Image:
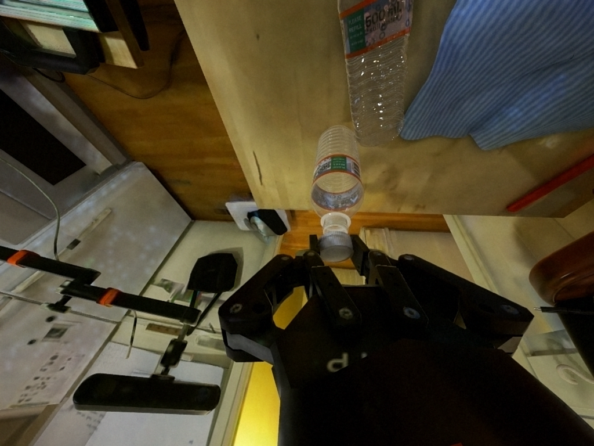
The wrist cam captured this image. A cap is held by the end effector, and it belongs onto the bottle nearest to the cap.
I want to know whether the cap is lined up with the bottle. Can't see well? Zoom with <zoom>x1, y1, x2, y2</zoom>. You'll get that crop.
<zoom>280, 190, 380, 290</zoom>
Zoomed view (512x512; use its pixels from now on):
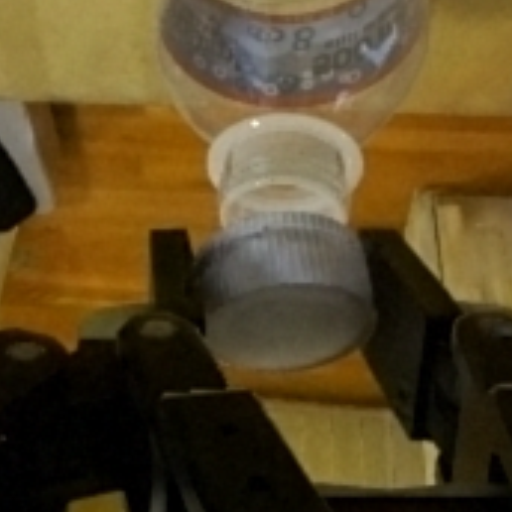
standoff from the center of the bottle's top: 18 mm
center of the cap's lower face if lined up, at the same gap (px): [280, 296]

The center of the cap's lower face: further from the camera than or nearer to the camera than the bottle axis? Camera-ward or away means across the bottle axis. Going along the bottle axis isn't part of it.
nearer

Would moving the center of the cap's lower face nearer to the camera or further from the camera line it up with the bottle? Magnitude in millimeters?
further, 11 mm

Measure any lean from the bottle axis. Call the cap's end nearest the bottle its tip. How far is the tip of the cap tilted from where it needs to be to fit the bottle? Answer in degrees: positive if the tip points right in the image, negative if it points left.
-9.2°
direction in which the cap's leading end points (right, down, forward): [0.00, -0.75, 0.66]
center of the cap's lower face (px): [275, 262]
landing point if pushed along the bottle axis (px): [278, 184]

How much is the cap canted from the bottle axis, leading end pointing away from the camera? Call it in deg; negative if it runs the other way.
0.7

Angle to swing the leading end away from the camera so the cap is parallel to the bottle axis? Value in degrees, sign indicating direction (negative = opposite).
-0.7
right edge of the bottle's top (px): [347, 222]
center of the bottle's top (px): [282, 220]
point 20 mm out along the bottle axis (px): [280, 305]
